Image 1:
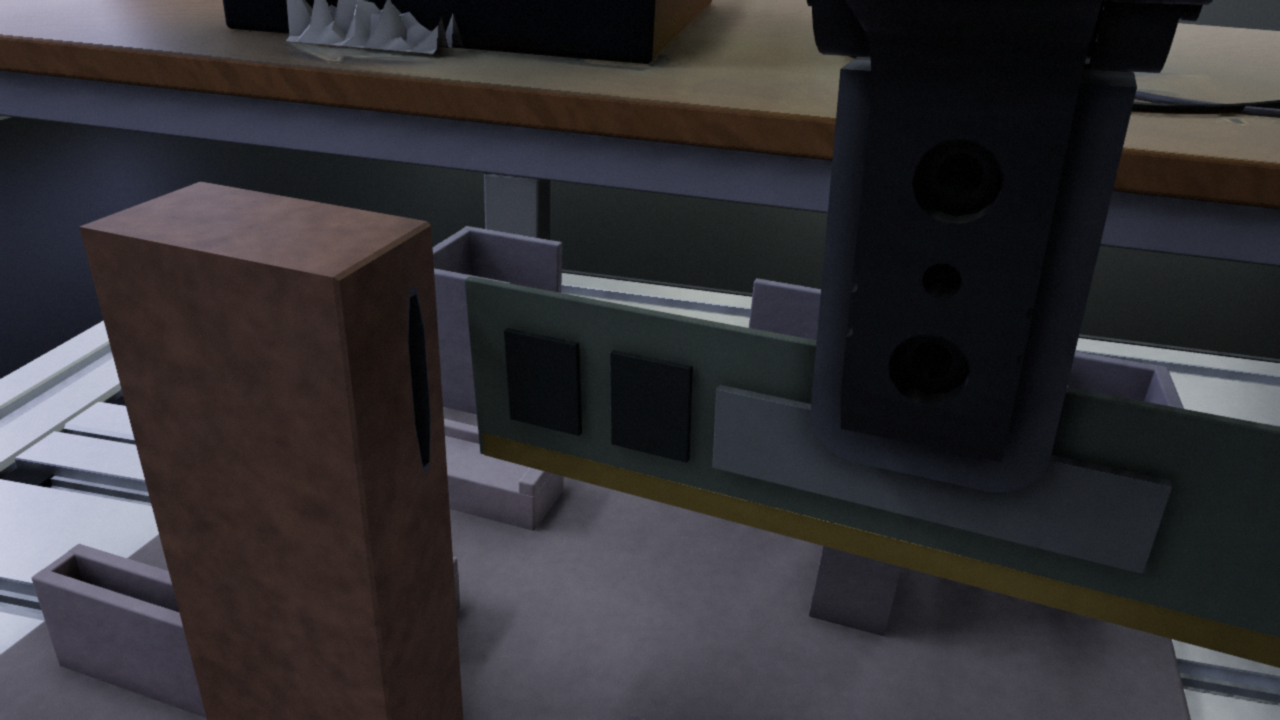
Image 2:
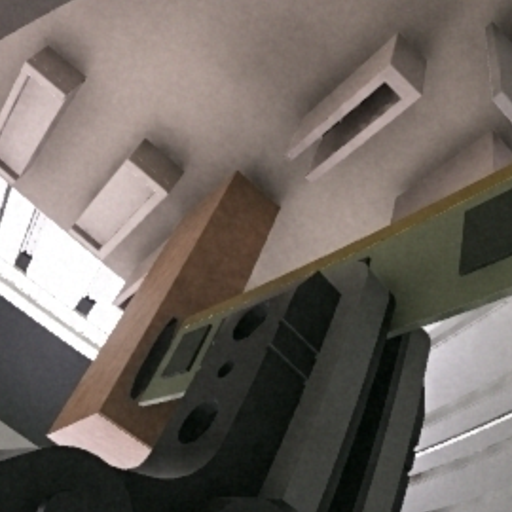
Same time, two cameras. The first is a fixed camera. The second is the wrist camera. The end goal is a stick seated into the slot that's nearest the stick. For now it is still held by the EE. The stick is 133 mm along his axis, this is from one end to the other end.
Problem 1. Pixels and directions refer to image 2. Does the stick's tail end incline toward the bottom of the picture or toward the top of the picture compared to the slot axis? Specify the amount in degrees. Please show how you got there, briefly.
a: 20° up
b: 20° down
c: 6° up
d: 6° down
Leading end at (164, 360)
50 mm back along its center line: (327, 300)
If it were straight, that would be at (314, 275)
The difference has a component of 28.6 px toward the bottom of the picture
At about 5.95 px/mm, that's 28.6 / 5.95 = 4.8 mm
Its tail end leans asin(4.8 / 50) = 6° that way, so its leading end points toward the top of the picture
=> d
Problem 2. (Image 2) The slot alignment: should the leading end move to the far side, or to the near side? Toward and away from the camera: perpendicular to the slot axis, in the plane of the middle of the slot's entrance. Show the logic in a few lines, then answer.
Image 2: leading end at (164, 360), slot at (154, 356)
Image 1: leading end at (474, 368), slot at (420, 384)
Let g be the gap along the axis, d the offset away from image 2's camera, and s the offset downward in image 2
s ≈ 2.0 mm
In image 2 it looks 1.5 mm out along the axis: 0.56 g + 0.83 d - 0.01 s = 1.5
In image 1 it looks 6.2 mm out along the axis: 0.88 g + 0.06 d - 0.47 s = 6.2
Solving: g = 8.4 mm, d = -3.8 mm
=> far side
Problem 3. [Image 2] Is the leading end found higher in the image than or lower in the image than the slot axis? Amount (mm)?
lower, 2.0 mm
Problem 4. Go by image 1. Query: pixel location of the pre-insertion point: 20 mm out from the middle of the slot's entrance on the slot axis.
(558, 416)
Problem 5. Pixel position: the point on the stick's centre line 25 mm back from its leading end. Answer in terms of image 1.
(654, 409)
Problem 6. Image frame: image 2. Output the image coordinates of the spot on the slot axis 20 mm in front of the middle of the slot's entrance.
(199, 331)
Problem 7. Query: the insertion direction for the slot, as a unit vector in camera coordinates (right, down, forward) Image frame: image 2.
[-0.53, 0.48, 0.70]
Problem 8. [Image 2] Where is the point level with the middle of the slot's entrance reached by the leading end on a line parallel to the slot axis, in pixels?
(147, 370)
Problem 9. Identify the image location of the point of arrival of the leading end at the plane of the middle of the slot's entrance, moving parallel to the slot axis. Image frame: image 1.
(417, 356)
